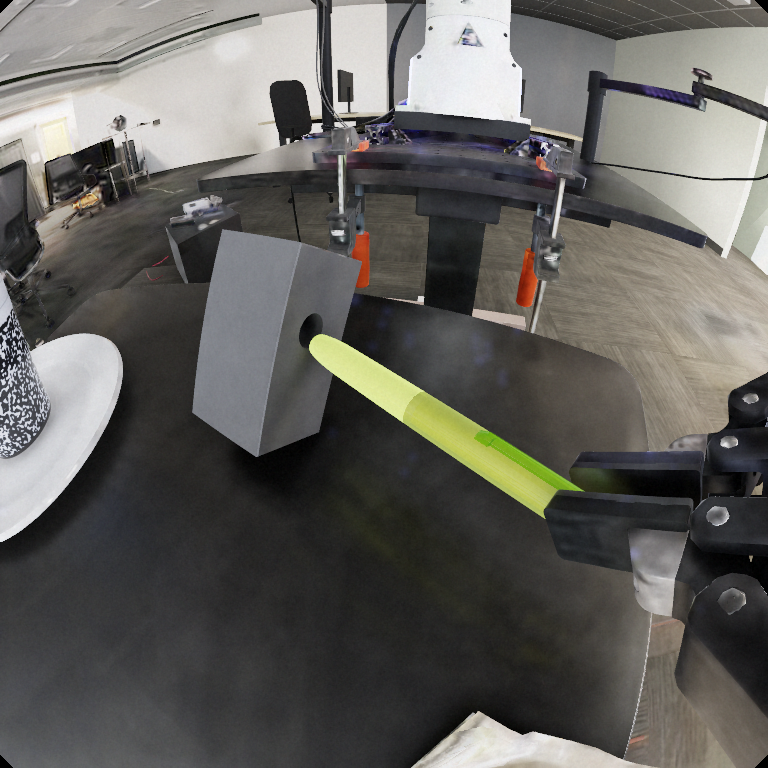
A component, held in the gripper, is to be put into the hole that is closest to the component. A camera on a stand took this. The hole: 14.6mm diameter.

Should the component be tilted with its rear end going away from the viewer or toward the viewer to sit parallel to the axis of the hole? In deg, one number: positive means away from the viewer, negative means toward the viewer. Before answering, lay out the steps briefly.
If it were straight, the component would be seen about 56° from end-on
It's seen about 48° from end-on
Its rear end leans 56 - 48 = 8° toward the viewer, so its leading end points away from the viewer
=> 8

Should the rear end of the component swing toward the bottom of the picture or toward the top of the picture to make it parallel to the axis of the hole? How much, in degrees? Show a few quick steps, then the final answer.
Leading end at (316, 343)
50 mm back along its center line: (412, 406)
If it were straight, that would be at (430, 388)
The difference has a component of 22.2 px toward the bottom of the picture
At about 2.96 px/mm, that's 22.2 / 2.96 = 7.5 mm
Its rear end leans asin(7.5 / 50) = 9° that way, so its leading end points toward the top of the picture
=> 9 deg up

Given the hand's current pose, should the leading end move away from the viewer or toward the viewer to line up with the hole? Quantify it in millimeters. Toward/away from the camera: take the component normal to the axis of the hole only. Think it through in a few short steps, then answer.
Leading end at (316, 343), hole at (311, 330)
Gap along the axis ≈ 2.1 mm
Pushed straight in, it lands at (312, 342)
Its miss has a component of 5.4 px away from the viewer
Scale that way ≈ 1.42 px/mm
Offset = 5.4 / 1.42 = 3.8 mm
=> 3.8 mm toward

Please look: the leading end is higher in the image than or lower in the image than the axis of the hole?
lower

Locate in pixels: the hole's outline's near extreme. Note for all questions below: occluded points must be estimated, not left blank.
(301, 326)

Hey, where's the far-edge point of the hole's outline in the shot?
(320, 334)

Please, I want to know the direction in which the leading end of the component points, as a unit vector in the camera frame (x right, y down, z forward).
[-0.73, -0.47, 0.50]

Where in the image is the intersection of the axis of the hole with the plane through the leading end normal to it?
(315, 332)
